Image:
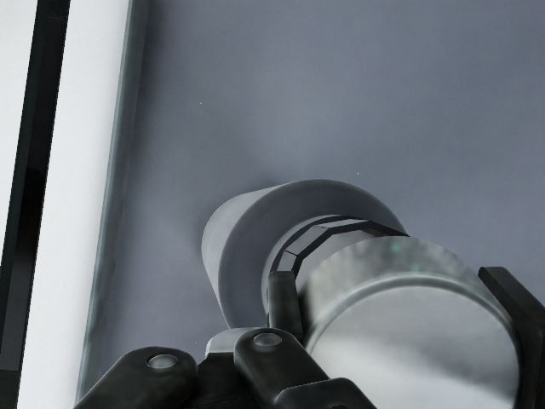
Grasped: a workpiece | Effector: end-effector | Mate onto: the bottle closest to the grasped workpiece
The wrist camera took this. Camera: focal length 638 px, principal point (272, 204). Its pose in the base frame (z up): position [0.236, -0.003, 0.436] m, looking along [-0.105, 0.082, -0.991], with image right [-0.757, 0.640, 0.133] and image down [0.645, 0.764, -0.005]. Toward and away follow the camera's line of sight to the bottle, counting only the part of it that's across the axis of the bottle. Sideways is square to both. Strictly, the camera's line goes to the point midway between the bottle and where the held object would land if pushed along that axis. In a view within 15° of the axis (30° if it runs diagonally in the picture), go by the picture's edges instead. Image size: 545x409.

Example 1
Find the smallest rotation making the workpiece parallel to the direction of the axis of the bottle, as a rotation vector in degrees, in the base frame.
[7, -16, 0]
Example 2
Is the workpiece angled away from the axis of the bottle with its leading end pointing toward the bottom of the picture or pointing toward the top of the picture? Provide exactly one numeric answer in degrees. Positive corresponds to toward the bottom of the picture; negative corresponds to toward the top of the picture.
-17.8
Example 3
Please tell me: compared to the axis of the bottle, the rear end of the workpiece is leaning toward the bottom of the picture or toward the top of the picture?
Down
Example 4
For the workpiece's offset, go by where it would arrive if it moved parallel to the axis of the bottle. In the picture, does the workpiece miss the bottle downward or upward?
It misses downward in the picture.
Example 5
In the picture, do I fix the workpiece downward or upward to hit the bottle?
Fix it upward in the picture.
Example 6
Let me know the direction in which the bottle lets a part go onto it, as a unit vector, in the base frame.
[0.00, 0.00, -1.00]
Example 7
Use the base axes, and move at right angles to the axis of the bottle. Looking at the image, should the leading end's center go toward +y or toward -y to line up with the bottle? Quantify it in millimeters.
-y, 5.5 mm
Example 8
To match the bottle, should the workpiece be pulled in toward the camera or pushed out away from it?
Pulled in
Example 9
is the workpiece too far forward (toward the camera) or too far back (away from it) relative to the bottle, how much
too far back, 4.8 mm
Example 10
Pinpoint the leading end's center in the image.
(389, 331)
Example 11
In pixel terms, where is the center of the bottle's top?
(363, 302)
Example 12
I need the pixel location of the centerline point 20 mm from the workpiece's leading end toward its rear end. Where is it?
(405, 374)
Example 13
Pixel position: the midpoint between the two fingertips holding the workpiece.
(382, 298)
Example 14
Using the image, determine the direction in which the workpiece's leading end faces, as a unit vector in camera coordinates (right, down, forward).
[0.00, -0.27, 0.96]
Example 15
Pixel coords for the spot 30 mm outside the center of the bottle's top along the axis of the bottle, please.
(400, 322)
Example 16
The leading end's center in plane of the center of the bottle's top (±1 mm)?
No
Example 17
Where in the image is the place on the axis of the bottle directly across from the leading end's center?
(379, 311)
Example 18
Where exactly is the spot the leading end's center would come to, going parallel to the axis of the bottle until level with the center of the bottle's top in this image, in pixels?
(372, 321)
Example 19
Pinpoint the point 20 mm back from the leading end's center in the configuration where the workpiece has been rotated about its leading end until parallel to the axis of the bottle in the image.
(419, 349)
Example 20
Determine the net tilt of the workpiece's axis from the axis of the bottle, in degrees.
17.9°
